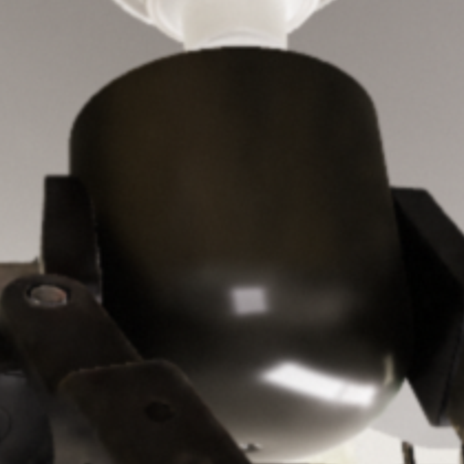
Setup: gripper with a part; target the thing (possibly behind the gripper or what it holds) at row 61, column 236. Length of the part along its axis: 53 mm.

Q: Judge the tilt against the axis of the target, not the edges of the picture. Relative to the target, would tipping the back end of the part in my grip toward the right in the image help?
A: No

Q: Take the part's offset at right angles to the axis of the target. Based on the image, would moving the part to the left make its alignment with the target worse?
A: Yes

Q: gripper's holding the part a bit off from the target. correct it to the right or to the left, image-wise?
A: to the right

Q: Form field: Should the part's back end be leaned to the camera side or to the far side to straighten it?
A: The back end should be leaned 6° to the far side.

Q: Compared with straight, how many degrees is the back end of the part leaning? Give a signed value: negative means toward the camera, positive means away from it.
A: -6°
